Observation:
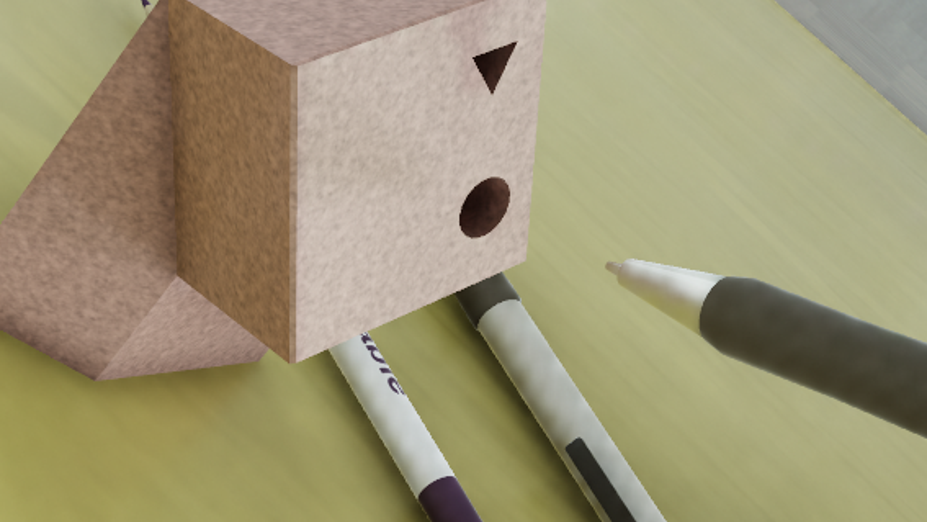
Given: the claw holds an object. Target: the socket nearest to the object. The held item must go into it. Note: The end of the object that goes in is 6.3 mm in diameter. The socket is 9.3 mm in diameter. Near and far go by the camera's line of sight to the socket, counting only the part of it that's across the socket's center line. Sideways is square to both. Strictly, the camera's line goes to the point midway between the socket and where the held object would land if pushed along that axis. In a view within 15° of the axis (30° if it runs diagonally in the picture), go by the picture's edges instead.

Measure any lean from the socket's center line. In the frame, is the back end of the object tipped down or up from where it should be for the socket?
up
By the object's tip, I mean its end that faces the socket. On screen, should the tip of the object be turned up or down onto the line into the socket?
up
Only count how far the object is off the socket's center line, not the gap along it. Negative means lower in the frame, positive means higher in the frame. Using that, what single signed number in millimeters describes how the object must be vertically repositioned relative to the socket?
-2.2 mm
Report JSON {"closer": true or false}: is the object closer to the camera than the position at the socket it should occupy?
{"closer": true}
